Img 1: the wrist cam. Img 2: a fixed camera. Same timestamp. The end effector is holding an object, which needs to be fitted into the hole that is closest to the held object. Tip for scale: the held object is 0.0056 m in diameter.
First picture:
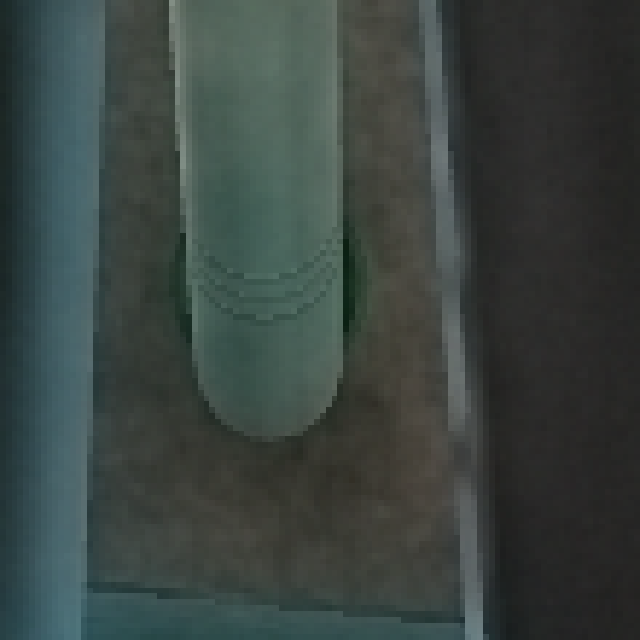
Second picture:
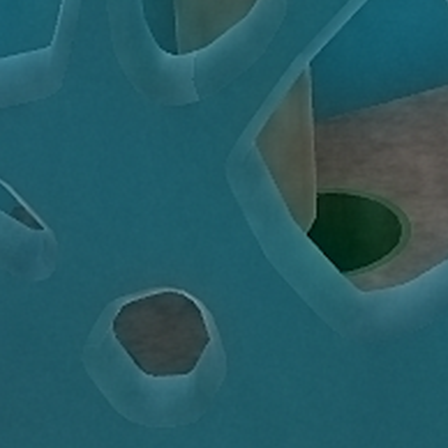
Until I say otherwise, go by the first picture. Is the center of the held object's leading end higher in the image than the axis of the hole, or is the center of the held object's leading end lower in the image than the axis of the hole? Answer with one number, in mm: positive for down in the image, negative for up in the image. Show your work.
Leading end at (268, 368), hole at (269, 283)
Gap along the axis ≈ 1.3 mm
Pushed straight in, it lands at (269, 377)
Its miss has a component of 94.2 px down in the image
Scale that way ≈ 27.18 px/mm
Offset = 94.2 / 27.18 = 3.5 mm
So: 3.5
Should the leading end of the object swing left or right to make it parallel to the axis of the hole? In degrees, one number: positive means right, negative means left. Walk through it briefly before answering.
Leading end at (268, 368)
30 mm back along its center line: (260, 148)
If it were straight, that would be at (246, 148)
The difference has a component of 13.8 px right
At about 28.4 px/mm, that's 13.8 / 28.4 = 0.5 mm
Its top leans asin(0.5 / 30) = 1° that way, so its leading end points left
So: 1
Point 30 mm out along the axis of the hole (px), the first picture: (247, 57)
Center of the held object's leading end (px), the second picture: (254, 232)
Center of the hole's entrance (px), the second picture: (324, 233)
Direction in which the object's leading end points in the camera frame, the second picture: [0.02, 0.87, 0.48]
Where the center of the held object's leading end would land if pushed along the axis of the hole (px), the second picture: (256, 256)
